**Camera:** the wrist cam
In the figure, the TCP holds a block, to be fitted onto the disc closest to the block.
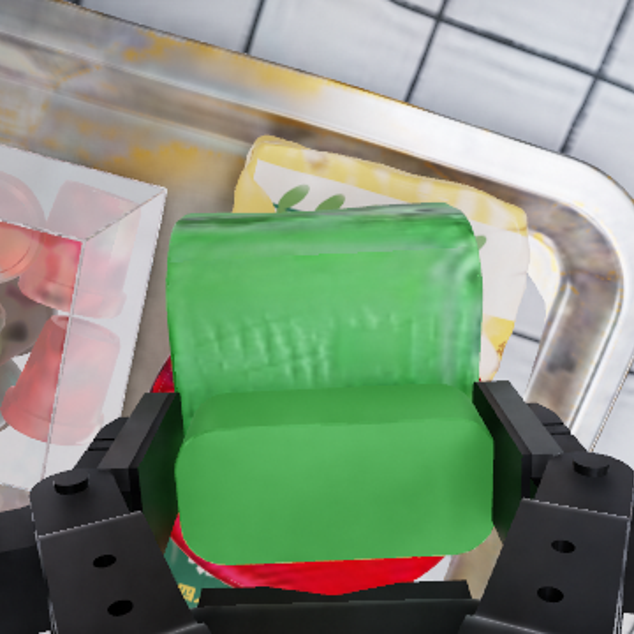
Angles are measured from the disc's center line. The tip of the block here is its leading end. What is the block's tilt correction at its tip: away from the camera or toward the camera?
The tip needs 2° toward the camera.
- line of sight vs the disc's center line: 28°
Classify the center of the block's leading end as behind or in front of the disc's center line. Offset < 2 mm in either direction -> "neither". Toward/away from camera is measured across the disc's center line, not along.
in front
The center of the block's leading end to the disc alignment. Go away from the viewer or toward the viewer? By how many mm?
37.3 mm away
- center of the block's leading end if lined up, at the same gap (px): [319, 465]
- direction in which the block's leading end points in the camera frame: [-0.01, -0.26, 0.97]
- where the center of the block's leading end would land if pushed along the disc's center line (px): [320, 329]
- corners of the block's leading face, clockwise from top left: [182, 213], [448, 200], [447, 443], [204, 453]
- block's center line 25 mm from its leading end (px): [322, 364]
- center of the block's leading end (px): [320, 333]
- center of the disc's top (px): [319, 460]
